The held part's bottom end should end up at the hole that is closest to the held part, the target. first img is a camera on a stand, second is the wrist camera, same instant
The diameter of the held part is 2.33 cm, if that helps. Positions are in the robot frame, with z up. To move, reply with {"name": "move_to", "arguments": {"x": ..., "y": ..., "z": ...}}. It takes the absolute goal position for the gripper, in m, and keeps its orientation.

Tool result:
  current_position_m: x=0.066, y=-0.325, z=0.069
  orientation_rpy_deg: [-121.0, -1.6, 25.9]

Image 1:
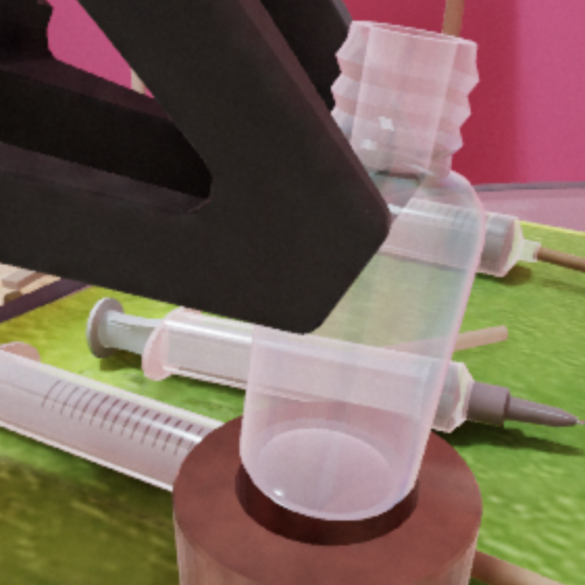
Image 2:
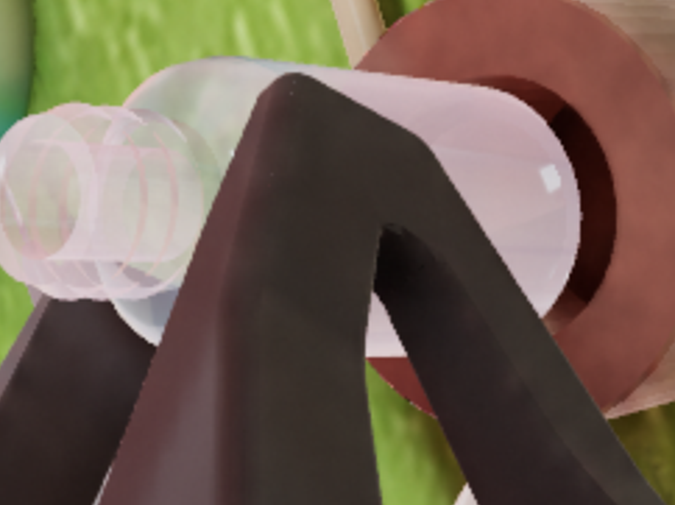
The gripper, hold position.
{"name": "move_to", "arguments": {"x": 0.066, "y": -0.325, "z": 0.069}}
